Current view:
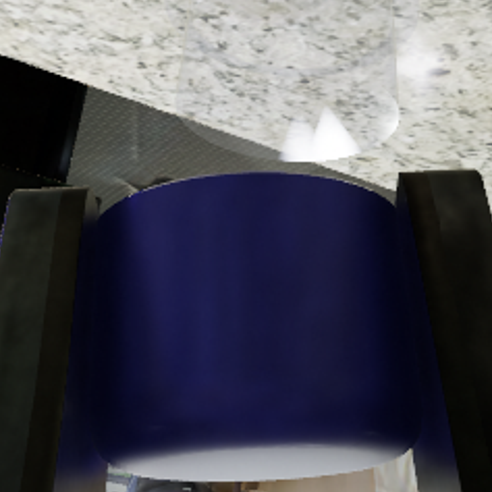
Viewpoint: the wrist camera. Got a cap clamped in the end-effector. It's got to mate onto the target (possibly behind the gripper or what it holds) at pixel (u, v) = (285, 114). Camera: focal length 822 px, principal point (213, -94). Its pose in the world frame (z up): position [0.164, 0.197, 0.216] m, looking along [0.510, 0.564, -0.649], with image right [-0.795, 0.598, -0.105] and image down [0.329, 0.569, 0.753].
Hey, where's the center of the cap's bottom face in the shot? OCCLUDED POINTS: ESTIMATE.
(245, 230)
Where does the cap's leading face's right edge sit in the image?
(397, 224)
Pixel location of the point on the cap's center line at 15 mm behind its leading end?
(254, 398)
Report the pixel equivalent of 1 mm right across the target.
8.8
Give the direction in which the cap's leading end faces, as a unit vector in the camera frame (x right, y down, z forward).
[-0.03, -0.76, 0.65]
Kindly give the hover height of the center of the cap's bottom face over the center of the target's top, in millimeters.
13.8 mm
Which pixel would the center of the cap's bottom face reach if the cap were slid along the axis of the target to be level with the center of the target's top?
(255, 107)
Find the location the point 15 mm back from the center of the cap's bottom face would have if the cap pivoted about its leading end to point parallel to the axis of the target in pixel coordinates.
(232, 397)
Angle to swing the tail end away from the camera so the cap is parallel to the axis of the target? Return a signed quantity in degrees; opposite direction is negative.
0
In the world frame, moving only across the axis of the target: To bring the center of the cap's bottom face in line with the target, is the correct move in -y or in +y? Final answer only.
+y
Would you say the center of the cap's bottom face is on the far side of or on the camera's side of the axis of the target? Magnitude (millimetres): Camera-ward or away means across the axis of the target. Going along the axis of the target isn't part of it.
camera's side, 1.1 mm
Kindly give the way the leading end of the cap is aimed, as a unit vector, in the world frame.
[0.10, -0.08, -0.99]
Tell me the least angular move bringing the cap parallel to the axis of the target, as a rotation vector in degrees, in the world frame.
[5, 6, 0]
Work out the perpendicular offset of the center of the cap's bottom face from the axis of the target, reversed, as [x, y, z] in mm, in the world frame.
[-2.1, 2.9, 0.0]
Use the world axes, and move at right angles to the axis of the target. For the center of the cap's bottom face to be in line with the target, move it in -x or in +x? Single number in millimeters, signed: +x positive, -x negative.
-2.1
